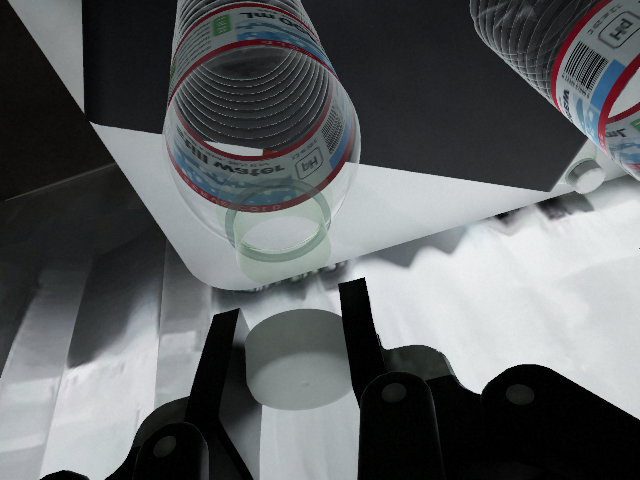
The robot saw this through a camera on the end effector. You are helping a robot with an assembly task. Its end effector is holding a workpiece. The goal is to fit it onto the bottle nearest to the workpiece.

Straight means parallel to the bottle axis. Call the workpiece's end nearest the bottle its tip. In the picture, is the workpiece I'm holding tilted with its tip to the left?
No
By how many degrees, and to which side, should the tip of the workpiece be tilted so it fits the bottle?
3° to the left
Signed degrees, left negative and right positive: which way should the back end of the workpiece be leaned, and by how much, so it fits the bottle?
+3°
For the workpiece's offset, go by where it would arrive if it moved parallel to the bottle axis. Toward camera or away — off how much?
16.6 mm away from the camera.
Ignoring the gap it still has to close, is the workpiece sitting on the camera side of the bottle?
No
